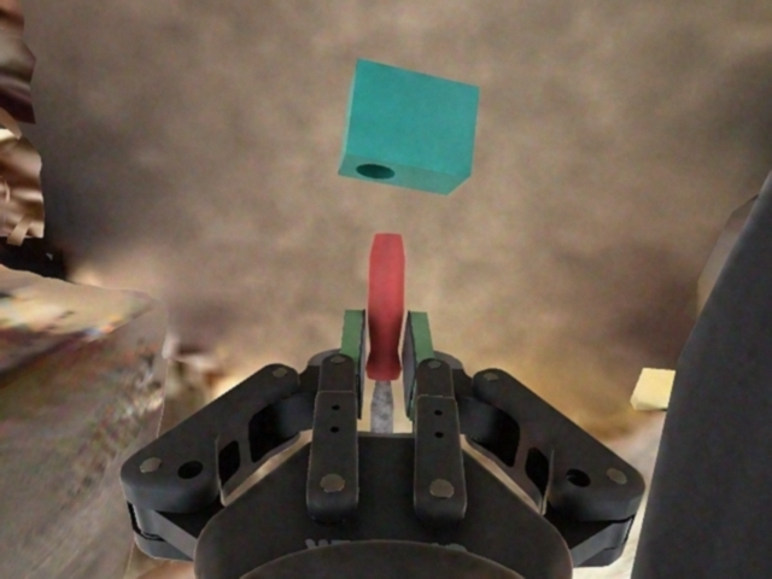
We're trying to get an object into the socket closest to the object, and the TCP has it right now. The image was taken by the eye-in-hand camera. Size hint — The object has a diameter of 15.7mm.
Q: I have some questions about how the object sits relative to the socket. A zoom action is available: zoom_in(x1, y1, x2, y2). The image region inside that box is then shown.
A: zoom_in(250, 120, 540, 410)
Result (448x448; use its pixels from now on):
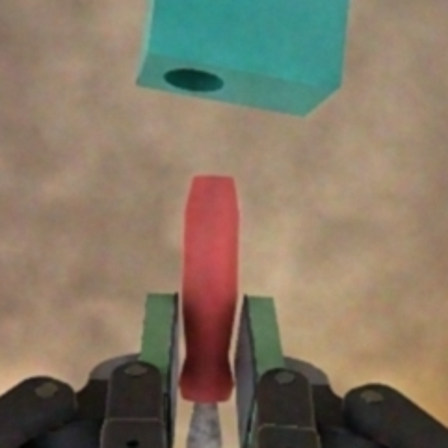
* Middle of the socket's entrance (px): (193, 80)
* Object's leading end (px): (213, 177)
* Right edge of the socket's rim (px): (224, 84)
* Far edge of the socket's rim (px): (193, 91)
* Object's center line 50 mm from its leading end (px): (207, 355)
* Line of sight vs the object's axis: 84 degrees
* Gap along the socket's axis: 25.0 mm
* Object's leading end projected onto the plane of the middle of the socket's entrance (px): (223, 92)
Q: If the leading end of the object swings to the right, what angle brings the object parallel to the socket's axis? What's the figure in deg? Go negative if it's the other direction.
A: 5
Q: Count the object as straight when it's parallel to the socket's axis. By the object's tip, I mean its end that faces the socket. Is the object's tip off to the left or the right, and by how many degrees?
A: The left, 5°
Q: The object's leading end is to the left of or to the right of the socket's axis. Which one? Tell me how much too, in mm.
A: Right, 8.7 mm
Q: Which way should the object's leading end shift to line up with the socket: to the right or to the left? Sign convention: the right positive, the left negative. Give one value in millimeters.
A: -8.7
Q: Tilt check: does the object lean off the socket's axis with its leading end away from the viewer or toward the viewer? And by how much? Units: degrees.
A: Toward, 7 degrees
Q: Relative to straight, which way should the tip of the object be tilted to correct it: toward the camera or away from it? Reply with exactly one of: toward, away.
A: away
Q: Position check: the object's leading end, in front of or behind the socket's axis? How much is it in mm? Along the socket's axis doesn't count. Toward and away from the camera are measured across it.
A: Behind, 6.1 mm
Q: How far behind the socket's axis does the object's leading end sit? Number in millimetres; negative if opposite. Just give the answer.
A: 6.1
